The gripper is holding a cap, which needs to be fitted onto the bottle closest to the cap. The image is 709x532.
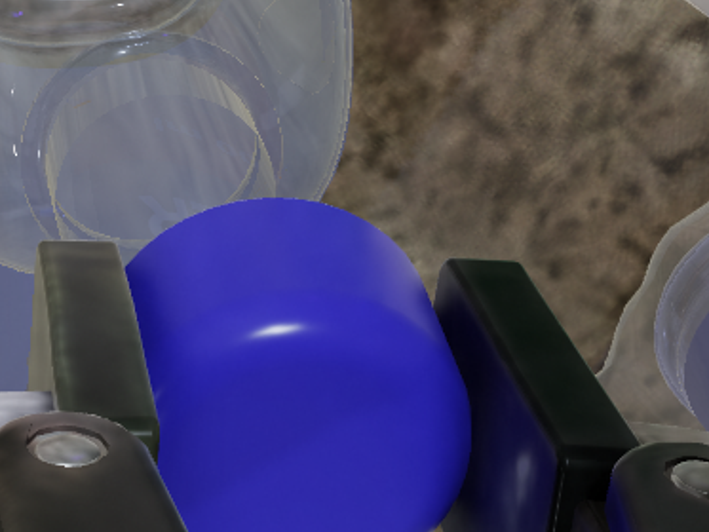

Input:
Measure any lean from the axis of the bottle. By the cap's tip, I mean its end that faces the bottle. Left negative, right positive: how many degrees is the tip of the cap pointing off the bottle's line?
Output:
3°

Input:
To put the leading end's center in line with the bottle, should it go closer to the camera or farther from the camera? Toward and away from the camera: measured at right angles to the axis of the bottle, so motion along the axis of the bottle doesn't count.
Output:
farther

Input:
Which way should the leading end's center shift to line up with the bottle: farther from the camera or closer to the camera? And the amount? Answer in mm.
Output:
1.2 mm farther

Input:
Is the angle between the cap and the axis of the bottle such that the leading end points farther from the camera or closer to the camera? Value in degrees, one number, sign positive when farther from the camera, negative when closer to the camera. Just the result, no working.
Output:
-6
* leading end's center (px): (262,343)
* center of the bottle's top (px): (164,200)
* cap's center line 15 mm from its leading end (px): (287,439)
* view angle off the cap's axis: 34°
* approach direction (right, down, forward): [-0.01, -0.35, 0.94]
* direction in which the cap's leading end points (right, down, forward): [0.01, -0.45, 0.89]
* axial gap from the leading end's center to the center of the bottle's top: 41.6 mm
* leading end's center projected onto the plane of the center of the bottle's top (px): (201,178)
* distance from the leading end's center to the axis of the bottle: 4.9 mm
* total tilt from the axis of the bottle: 6°
